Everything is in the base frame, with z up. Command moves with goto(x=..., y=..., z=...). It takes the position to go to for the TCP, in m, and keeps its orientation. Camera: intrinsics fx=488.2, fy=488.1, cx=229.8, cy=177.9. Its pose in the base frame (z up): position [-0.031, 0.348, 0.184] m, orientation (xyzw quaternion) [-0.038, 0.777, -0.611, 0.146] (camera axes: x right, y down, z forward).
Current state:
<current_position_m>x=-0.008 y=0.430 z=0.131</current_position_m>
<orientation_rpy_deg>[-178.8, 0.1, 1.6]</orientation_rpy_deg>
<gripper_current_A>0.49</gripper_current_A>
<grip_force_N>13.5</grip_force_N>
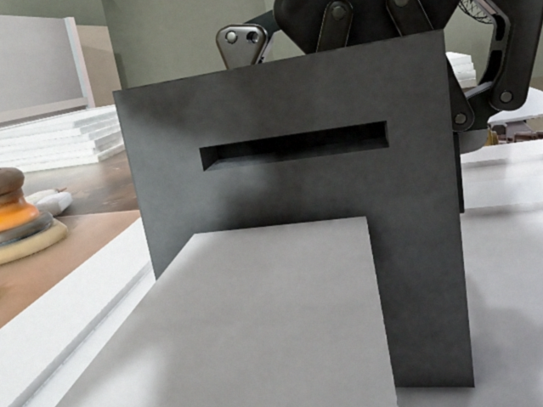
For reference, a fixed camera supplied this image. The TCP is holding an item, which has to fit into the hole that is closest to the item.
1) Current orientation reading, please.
[-178.8, 0.1, 1.6]
